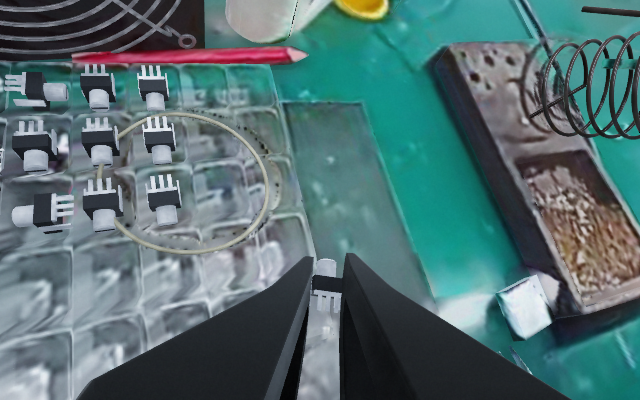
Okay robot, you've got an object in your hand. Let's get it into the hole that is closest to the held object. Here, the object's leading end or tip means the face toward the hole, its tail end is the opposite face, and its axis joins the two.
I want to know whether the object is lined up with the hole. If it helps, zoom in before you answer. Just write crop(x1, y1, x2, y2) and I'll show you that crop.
crop(230, 220, 410, 400)
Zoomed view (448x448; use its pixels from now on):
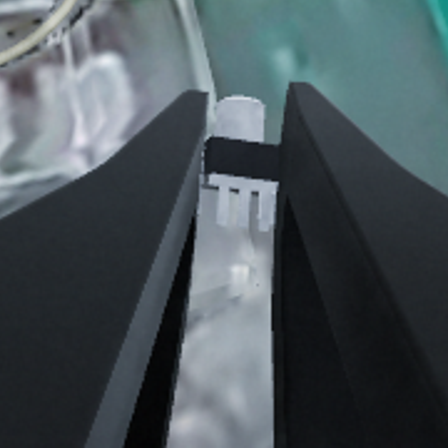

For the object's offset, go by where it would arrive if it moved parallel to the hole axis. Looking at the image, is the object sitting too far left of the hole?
No

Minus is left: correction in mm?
-4.8 mm

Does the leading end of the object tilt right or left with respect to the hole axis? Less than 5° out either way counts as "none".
none

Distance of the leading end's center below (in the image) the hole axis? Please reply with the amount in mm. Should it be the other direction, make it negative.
-3.9

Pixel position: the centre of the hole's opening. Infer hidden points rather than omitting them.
(174, 213)

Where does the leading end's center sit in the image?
(226, 173)

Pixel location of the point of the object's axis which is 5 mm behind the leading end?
(237, 166)

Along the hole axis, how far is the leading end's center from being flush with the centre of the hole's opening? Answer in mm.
9.4 mm

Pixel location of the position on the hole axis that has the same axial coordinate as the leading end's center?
(190, 202)

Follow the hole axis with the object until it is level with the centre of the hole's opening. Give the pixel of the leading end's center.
(208, 186)
